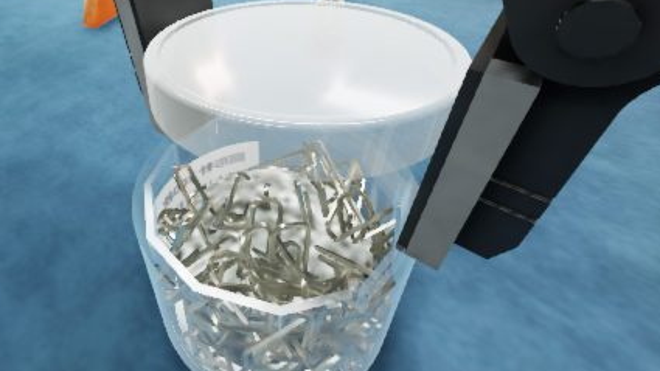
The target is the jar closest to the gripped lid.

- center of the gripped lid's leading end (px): (294, 83)
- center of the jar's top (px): (271, 183)
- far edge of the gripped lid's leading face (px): (293, 33)
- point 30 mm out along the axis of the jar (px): (273, 41)
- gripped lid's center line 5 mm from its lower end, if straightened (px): (295, 61)
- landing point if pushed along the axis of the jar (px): (291, 141)
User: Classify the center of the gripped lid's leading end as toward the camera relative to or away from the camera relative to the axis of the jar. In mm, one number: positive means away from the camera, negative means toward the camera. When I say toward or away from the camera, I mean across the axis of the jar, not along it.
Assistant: +13.2
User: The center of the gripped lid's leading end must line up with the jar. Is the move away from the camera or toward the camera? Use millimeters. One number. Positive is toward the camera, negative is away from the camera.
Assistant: +13.2
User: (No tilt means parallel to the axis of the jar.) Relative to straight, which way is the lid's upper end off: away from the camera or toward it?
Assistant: Its upper end is off away from the camera.
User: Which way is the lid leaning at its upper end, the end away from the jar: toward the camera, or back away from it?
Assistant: Back away from it
